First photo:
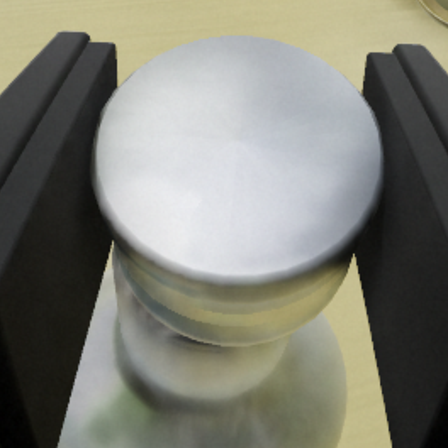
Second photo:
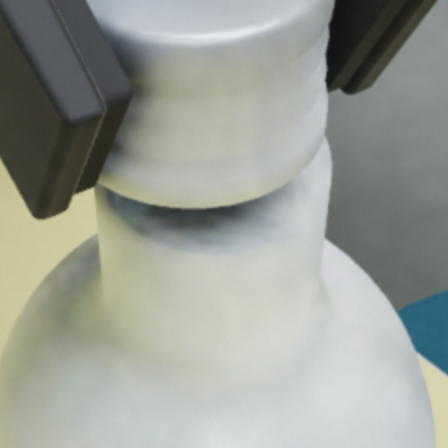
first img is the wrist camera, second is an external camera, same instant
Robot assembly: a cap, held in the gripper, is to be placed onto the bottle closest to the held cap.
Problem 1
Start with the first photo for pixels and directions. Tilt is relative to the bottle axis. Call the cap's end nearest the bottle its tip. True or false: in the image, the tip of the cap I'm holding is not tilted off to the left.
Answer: True
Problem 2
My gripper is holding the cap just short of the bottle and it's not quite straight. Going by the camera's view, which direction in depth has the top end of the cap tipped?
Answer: Toward the camera
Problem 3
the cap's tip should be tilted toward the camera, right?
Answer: yes
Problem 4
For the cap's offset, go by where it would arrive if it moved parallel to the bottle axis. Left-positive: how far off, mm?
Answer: -2.1 mm
